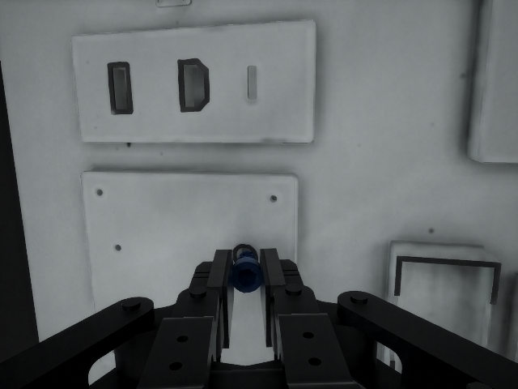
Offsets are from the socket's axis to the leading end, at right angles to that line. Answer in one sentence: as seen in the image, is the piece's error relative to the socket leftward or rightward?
Its error is rightward.

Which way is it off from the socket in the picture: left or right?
Right

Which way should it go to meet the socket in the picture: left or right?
Left

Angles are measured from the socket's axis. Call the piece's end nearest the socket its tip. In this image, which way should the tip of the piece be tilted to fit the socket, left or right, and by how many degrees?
Right, 14 degrees

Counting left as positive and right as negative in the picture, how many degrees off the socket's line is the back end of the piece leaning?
-14°

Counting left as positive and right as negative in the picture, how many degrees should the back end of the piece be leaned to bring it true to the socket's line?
14°

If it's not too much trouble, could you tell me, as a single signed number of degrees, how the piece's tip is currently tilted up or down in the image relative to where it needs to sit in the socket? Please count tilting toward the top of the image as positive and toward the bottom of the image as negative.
-7°

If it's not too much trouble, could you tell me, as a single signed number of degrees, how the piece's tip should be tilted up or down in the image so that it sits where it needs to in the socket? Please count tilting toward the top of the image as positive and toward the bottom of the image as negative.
+7°

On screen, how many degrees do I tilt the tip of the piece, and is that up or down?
7°, up
